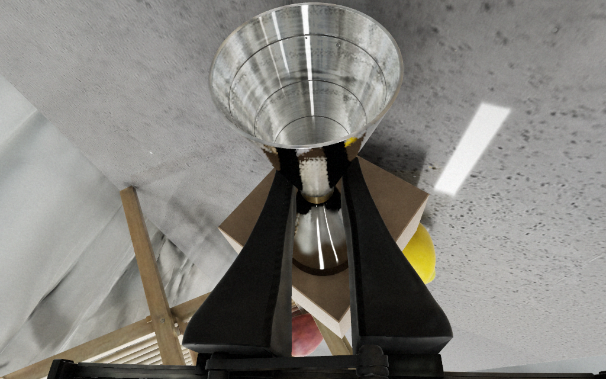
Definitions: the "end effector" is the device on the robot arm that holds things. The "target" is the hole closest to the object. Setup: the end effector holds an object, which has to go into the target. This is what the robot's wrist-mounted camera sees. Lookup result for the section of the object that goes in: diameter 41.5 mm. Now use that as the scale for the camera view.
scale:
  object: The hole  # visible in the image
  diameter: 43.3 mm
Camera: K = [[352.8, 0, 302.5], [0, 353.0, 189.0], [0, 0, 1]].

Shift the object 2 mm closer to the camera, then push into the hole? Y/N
No. Tilt the object's back end 4° farther from the camera, pivoting on its leading end. Then make that move, and push it straight in.
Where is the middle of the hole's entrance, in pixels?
(323, 235)
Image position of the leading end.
(321, 229)
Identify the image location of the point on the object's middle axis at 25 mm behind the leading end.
(319, 211)
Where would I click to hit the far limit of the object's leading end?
(315, 195)
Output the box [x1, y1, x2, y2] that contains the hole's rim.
[282, 200, 364, 275]
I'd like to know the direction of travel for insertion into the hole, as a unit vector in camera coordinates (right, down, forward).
[0.12, 0.51, 0.85]
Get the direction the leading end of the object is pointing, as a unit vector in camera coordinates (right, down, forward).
[0.09, 0.45, 0.89]
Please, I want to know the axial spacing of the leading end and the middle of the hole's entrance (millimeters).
3
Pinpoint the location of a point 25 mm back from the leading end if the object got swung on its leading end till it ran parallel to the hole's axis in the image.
(317, 207)
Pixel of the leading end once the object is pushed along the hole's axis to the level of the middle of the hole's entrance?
(322, 232)
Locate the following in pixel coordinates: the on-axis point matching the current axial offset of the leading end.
(322, 233)
